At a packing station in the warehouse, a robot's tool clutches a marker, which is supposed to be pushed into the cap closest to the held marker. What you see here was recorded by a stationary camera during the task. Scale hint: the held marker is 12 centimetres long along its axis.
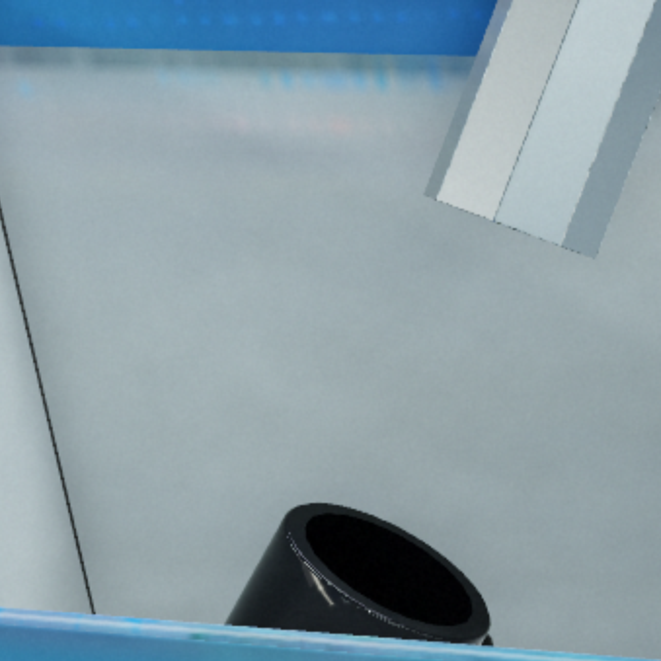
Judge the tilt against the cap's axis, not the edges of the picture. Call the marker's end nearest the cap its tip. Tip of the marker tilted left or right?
Right

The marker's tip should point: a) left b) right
a

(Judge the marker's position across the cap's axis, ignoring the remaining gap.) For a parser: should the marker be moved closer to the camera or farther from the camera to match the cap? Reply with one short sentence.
It should be moved farther from the camera.

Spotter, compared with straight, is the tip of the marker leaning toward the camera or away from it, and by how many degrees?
Toward the camera, 17°

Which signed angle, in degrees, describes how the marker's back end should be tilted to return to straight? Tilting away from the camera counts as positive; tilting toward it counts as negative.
-17°

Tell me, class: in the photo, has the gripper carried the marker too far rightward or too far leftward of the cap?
It has carried it too far leftward.

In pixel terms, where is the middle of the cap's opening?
x=389, y=569

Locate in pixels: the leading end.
x=508, y=227

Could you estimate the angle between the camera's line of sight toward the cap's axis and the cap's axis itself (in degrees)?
68 degrees

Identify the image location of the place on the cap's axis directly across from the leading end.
x=575, y=248

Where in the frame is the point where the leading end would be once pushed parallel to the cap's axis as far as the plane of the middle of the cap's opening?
x=322, y=552

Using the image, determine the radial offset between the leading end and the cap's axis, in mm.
8 mm
